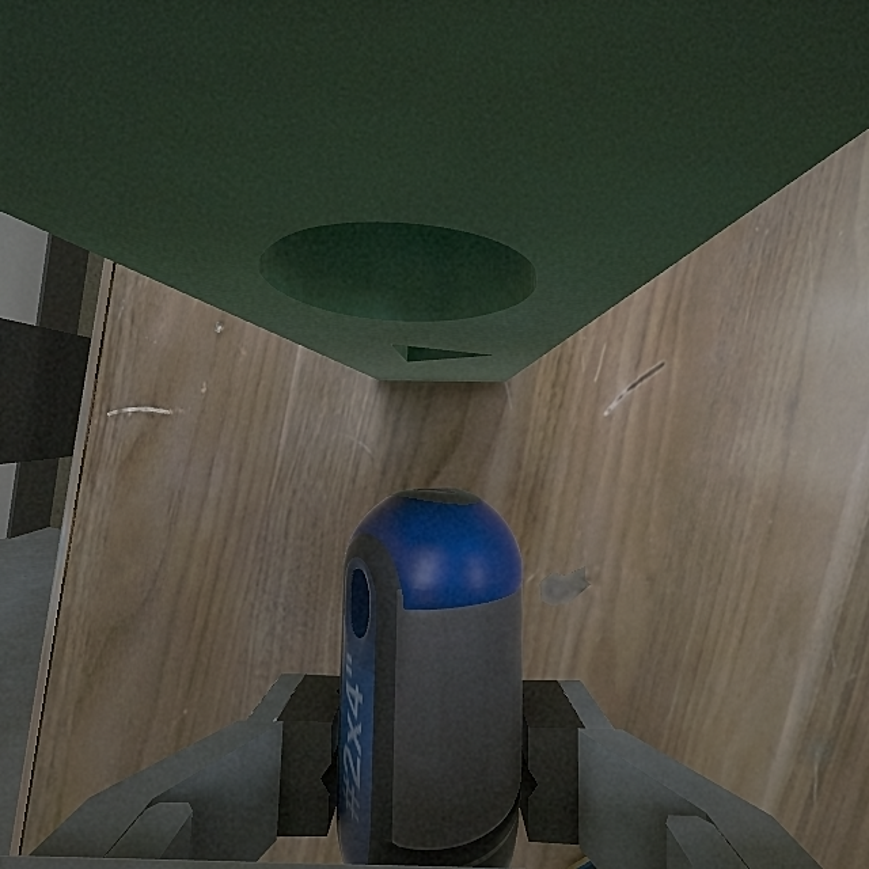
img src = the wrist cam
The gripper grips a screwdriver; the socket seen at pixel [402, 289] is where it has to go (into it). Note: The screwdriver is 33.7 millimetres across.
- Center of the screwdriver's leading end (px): (434, 488)
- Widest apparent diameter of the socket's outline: 279 px
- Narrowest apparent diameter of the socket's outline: 98 px
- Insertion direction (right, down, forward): [0.02, -1.00, -0.05]
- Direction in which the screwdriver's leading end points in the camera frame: [0.02, -1.00, 0.07]
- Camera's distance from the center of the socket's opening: 5.3 cm
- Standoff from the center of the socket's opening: 31.1 mm
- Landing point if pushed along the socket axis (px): (438, 328)
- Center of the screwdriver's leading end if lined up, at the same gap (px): (399, 520)
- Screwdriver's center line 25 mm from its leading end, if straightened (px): (432, 612)
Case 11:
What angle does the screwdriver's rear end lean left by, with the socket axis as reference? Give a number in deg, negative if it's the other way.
0
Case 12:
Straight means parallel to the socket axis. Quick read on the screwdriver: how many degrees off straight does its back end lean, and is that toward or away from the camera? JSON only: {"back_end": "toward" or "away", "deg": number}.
{"back_end": "toward", "deg": 7}
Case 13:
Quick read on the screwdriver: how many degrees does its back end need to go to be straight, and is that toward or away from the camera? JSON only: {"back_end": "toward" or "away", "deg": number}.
{"back_end": "away", "deg": 7}
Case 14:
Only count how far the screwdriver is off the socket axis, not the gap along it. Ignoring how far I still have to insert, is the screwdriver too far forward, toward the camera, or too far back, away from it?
It's too far back.
